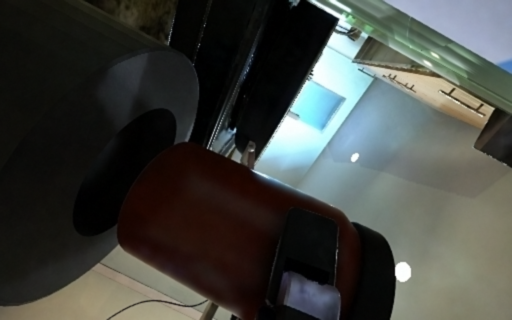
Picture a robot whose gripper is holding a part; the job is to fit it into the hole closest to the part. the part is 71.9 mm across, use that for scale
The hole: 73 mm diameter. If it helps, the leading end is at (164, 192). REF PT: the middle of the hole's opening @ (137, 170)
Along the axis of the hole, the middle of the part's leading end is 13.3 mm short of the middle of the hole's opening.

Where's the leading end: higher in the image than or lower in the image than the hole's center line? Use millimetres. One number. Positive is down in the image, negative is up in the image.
4
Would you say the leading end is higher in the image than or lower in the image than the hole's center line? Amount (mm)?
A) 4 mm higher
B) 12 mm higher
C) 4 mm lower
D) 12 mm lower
C
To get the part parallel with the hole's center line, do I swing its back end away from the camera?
Yes
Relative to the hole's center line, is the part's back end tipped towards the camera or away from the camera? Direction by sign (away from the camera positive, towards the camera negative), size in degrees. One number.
-11
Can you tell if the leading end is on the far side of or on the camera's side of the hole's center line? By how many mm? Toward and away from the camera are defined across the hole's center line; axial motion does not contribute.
19 mm to the far side
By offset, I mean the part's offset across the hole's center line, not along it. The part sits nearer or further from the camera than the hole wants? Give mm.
Further, 19 mm.
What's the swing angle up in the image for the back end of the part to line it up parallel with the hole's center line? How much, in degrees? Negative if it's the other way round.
0
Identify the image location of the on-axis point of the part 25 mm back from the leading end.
(199, 210)
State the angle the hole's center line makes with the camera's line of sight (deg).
68
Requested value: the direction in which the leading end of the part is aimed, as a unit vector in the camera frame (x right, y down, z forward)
[-0.90, -0.40, 0.15]
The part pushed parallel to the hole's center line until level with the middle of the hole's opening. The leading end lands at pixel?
(144, 183)
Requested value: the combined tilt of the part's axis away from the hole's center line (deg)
11
